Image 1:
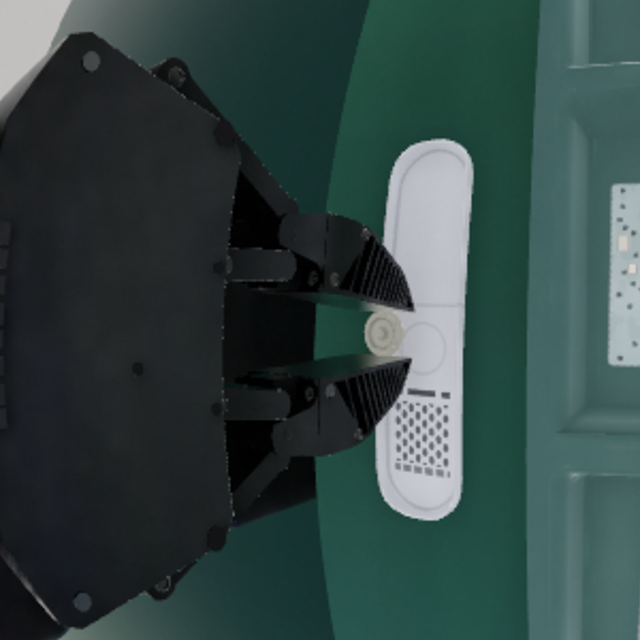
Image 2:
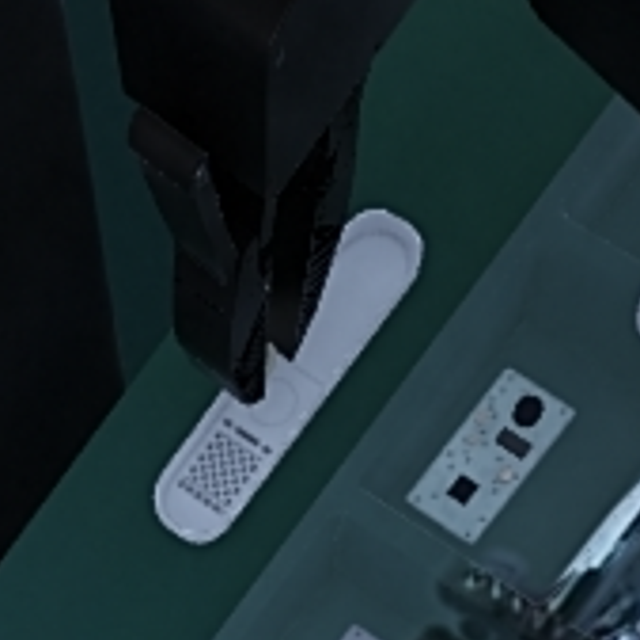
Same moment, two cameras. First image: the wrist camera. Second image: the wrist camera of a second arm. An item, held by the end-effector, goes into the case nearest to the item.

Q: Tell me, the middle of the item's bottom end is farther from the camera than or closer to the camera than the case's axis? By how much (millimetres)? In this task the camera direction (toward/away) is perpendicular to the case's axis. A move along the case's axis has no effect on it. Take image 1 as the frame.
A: farther, 14.2 mm
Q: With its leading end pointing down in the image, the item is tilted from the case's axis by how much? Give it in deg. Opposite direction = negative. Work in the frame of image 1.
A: -2
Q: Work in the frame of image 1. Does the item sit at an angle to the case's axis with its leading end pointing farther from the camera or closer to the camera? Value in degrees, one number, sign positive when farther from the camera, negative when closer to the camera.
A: 0
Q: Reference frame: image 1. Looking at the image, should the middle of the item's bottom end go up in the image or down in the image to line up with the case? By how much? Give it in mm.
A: up, 3.2 mm
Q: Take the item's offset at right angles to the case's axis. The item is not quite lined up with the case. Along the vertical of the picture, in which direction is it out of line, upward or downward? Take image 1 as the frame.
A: Downward
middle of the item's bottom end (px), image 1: (384, 333)
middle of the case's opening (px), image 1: (416, 327)
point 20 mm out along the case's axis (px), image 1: (388, 325)
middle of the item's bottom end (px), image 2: (254, 361)
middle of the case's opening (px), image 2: (285, 375)
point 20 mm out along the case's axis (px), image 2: (288, 330)
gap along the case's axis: 0.6 mm
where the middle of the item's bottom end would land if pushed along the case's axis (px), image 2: (254, 363)
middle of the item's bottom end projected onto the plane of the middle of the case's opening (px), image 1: (385, 333)
